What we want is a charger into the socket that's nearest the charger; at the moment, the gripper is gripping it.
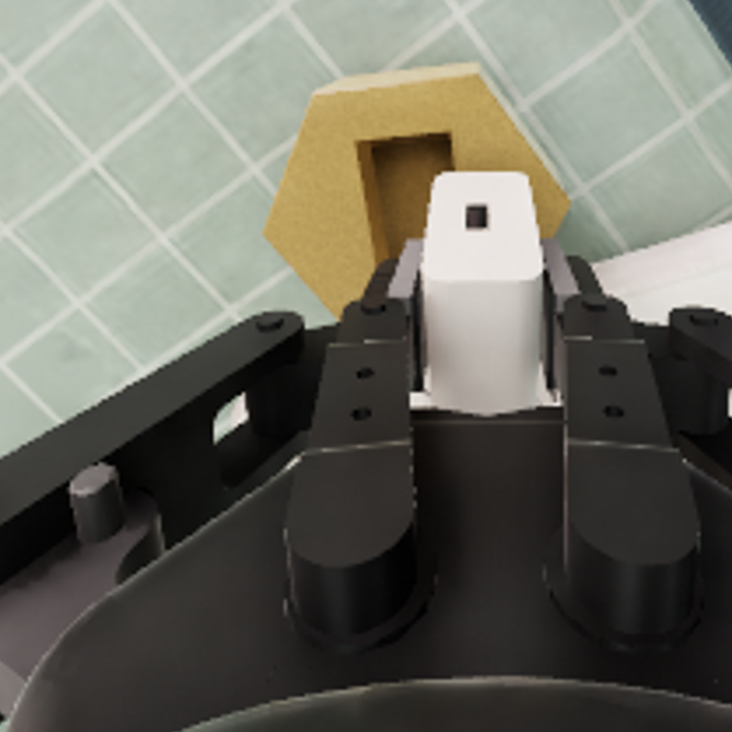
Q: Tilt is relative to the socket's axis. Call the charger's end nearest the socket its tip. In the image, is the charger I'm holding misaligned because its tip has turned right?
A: No
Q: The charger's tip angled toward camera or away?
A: toward
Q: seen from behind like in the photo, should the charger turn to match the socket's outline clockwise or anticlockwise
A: anticlockwise
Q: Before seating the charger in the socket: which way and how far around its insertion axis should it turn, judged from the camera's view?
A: counterclockwise 5°
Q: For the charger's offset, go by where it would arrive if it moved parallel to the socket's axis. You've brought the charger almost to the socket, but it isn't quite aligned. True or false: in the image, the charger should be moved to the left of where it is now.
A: True
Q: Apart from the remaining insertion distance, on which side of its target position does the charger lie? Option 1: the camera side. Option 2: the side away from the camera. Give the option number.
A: 2
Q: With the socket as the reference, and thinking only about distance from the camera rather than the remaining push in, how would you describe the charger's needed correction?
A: Closer to the camera
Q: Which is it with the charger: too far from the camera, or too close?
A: Too far from the camera, 2.7 mm.
